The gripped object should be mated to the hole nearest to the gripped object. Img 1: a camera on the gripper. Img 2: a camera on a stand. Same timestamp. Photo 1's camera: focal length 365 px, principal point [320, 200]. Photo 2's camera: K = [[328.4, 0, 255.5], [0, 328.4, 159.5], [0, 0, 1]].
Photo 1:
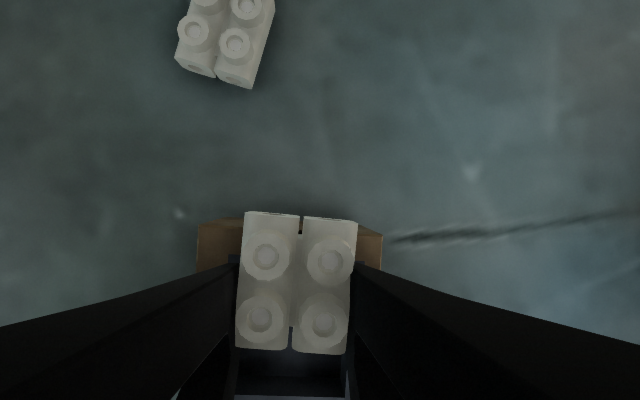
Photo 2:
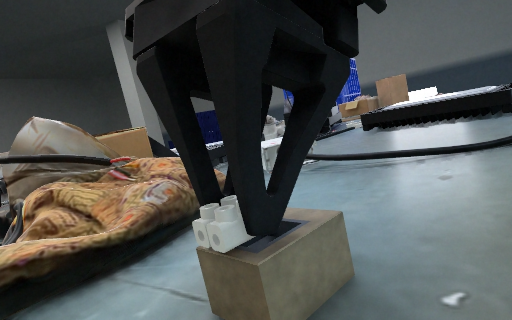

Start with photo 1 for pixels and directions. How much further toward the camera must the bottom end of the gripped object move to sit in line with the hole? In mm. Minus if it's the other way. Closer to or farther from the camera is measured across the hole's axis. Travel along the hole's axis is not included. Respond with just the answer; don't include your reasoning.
-14
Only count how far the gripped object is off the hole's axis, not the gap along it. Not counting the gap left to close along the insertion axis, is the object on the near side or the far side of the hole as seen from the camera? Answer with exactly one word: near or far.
near
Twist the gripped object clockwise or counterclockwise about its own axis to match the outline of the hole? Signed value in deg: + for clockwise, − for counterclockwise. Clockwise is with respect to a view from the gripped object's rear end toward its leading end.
-2
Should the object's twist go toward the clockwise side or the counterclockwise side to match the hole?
counterclockwise
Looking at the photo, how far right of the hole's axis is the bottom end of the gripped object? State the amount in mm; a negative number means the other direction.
0
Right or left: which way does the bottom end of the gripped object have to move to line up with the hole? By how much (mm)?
0 mm
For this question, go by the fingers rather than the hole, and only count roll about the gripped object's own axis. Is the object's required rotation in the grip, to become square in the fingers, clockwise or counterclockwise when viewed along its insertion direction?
Counterclockwise
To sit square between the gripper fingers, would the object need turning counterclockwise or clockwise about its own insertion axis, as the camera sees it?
Counterclockwise
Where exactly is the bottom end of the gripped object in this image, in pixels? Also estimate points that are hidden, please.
[296, 272]
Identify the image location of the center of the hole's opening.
[292, 333]
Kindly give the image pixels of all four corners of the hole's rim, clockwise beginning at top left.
[239, 267], [352, 273], [344, 397], [231, 394]
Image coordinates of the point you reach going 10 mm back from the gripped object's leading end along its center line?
[295, 284]
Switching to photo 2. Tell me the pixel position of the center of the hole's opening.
[261, 232]
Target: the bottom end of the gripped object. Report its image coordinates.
[235, 237]
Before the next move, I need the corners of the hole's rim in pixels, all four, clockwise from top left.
[219, 241], [263, 218], [302, 222], [257, 249]
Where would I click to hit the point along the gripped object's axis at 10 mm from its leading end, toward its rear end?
[229, 213]
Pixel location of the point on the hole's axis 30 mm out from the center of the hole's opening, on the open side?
[245, 165]
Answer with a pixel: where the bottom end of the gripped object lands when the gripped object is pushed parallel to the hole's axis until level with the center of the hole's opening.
[237, 245]
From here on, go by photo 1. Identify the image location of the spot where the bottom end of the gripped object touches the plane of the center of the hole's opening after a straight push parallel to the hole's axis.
[296, 269]
